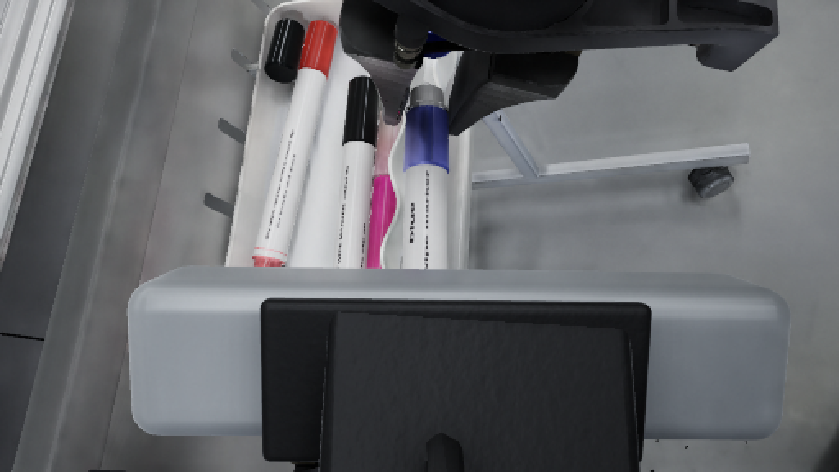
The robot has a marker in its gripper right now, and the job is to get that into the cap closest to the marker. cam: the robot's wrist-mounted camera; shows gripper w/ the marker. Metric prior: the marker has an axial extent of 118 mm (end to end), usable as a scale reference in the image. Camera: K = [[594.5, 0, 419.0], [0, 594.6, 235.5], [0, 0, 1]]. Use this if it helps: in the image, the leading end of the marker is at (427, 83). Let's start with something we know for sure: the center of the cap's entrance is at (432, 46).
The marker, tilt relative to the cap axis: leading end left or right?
Left
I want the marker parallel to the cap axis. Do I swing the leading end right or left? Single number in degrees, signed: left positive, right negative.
-5
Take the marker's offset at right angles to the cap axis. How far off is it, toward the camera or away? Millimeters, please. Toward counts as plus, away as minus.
+3.1 mm
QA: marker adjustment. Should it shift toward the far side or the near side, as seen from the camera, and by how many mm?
Far side, 3.1 mm
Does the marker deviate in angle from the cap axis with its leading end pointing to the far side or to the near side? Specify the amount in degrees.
Near side, 7°
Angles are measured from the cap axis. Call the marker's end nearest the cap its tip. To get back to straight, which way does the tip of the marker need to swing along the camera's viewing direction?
Away from the camera
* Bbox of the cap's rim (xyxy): [414, 33, 449, 58]
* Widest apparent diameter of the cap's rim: 35 px
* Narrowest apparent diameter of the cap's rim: 25 px
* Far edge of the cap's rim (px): (430, 58)
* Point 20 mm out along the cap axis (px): (427, 84)
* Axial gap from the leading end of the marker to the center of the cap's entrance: 22.0 mm
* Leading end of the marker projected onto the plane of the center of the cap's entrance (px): (431, 40)
